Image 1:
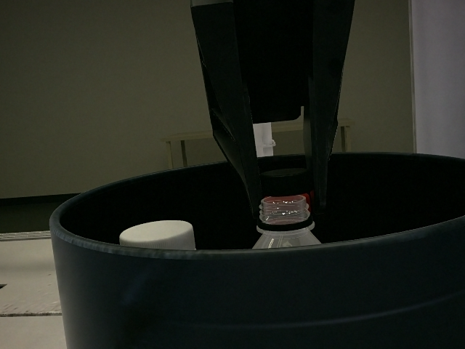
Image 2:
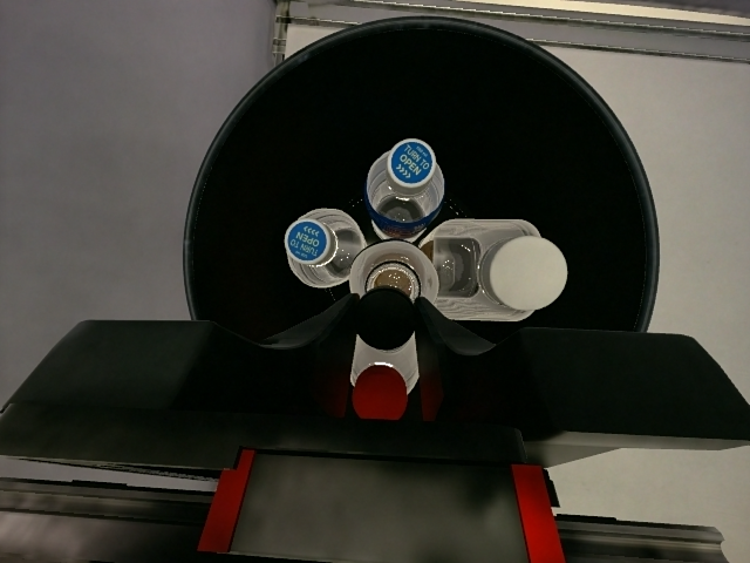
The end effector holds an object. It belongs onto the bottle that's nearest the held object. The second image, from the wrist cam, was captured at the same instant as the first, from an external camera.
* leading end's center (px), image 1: (286, 191)
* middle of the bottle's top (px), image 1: (283, 199)
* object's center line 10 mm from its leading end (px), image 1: (285, 174)
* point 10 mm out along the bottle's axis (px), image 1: (281, 181)
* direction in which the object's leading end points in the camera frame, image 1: [0.10, 0.99, 0.13]
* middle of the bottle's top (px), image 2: (392, 290)
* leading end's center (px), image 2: (385, 314)
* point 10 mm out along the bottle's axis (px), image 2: (392, 292)
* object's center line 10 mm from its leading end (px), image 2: (384, 319)
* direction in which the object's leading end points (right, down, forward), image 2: [0.07, -0.09, 0.99]
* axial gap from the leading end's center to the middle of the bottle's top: 1.5 mm
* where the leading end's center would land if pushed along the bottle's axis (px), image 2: (385, 314)
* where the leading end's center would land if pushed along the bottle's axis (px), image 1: (286, 194)
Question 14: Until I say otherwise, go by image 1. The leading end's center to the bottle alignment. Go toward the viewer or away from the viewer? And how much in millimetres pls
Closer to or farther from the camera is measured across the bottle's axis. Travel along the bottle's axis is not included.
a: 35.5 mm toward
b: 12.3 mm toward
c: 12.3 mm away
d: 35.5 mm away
b
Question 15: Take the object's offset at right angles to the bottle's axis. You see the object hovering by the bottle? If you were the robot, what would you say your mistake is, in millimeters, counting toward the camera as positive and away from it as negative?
-12.3 mm
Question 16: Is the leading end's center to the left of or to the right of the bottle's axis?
right
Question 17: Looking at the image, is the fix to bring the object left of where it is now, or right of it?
The fix is to bring it left.
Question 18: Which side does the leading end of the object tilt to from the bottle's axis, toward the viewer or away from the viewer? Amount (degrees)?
toward, 1°
